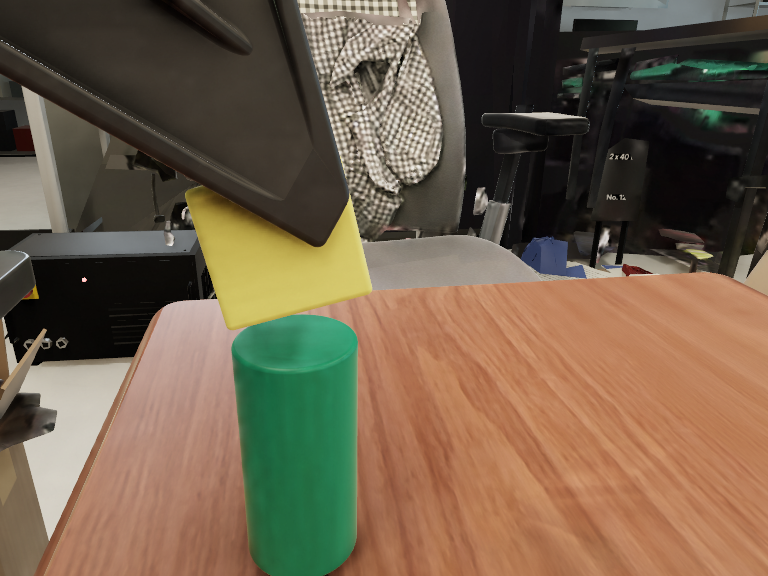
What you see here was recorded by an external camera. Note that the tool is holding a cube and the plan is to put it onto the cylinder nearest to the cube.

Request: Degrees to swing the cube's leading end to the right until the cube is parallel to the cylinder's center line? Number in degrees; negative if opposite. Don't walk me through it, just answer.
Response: -13.0
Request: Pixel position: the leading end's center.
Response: [301, 296]
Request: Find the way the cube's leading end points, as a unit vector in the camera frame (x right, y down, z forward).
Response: [0.23, 0.94, 0.25]
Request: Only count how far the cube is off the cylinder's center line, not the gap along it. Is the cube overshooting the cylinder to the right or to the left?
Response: right
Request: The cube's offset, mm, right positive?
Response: 1.9 mm
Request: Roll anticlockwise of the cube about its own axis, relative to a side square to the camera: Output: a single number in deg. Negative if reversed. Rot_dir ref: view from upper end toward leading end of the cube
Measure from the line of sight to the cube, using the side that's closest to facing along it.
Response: -4.2
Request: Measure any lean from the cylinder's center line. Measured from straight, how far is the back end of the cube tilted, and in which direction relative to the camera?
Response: 9.0°, away from the camera
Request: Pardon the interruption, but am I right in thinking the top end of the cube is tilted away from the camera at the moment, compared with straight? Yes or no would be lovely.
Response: Yes
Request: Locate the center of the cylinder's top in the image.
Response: [295, 338]
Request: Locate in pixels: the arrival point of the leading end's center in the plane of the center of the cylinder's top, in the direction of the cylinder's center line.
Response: [303, 342]
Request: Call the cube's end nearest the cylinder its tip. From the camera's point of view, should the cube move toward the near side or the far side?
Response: Toward the far side.
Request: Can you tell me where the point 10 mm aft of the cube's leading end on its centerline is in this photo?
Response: [289, 254]
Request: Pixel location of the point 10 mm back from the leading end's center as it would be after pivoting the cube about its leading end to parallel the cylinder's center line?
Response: [300, 254]
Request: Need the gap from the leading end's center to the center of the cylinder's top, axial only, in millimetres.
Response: 11.5 mm
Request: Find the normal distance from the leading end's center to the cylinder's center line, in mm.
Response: 2.8 mm
